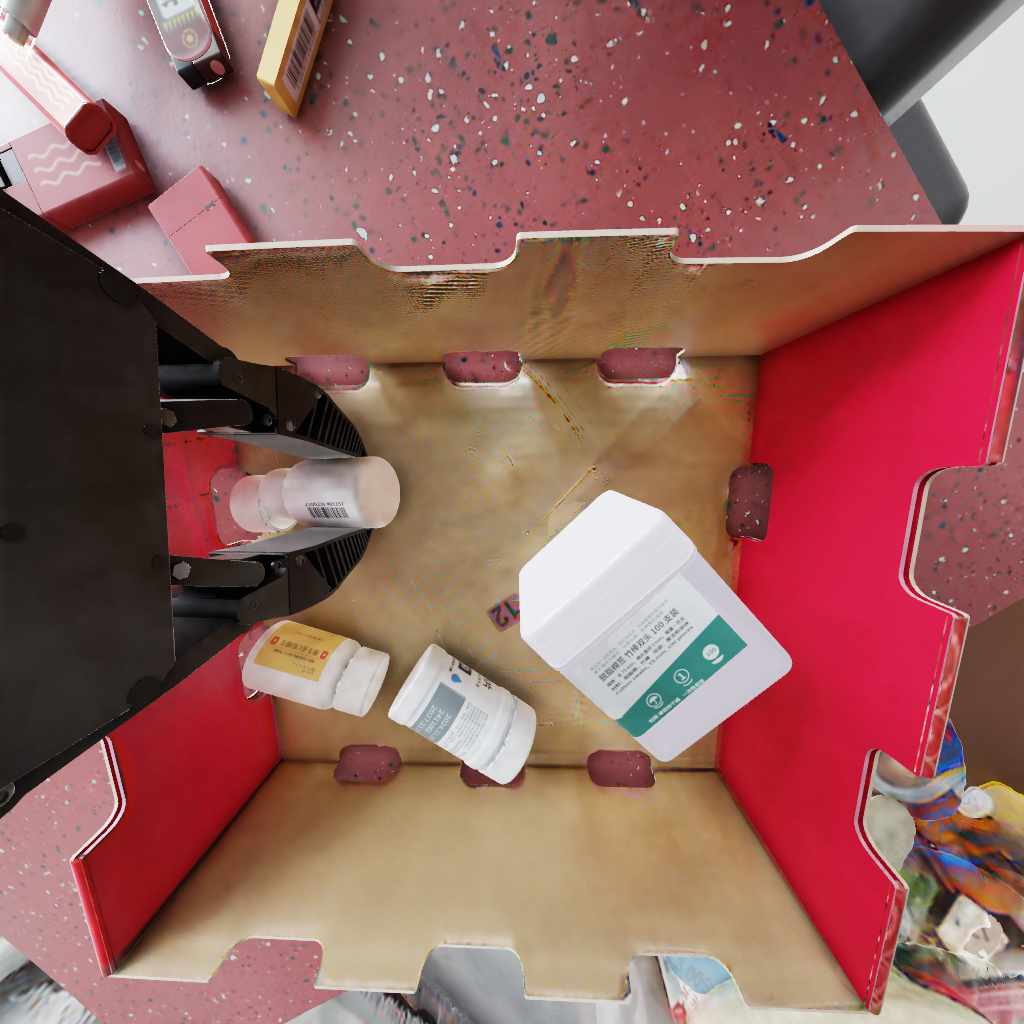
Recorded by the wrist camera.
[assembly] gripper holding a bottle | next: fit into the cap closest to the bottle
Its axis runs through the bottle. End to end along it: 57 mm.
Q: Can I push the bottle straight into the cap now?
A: Not yet. Tilt the bottle's tail end 11.6° further from the camera, pivoting on its leading end. Shift the bottle 4.7 mm toward the bottom of the picture and 3.0 mm further from the camera. Then push it straight in.
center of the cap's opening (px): (282, 503)
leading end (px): (283, 494)
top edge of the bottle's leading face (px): (282, 468)
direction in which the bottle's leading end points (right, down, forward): [-0.97, 0.00, 0.24]
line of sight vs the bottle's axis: 41.3°
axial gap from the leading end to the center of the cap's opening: 3.1 mm
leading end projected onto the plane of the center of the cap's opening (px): (277, 494)
